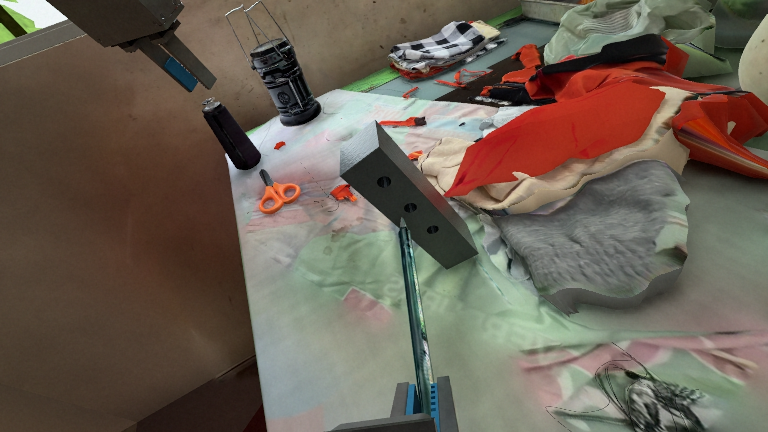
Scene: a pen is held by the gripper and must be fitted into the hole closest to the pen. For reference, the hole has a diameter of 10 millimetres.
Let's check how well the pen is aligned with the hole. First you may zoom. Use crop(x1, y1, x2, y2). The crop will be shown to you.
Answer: crop(350, 140, 450, 240)
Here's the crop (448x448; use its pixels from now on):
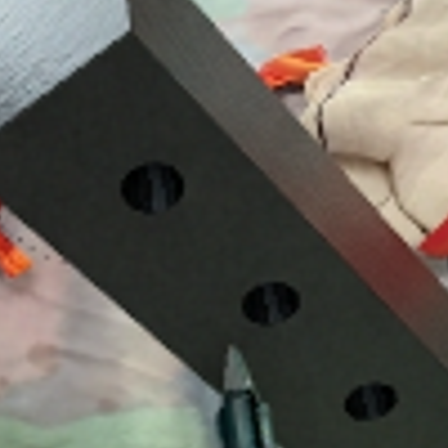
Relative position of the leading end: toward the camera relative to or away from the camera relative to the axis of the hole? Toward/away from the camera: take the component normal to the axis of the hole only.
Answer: Toward
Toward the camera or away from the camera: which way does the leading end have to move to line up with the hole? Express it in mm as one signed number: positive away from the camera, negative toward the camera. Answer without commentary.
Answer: 6.1
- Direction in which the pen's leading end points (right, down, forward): [-0.07, -0.76, 0.64]
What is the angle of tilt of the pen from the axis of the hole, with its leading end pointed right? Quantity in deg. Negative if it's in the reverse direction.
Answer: 2.3
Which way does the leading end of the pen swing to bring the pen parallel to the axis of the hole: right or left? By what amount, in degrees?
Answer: 2.3 degrees left
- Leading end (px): (232, 343)
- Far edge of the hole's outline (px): (274, 324)
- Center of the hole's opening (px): (270, 303)
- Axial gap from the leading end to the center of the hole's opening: 13.9 mm
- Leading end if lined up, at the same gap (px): (283, 359)
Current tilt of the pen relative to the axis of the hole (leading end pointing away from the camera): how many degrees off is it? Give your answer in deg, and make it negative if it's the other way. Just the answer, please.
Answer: -6.4
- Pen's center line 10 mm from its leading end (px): (239, 391)
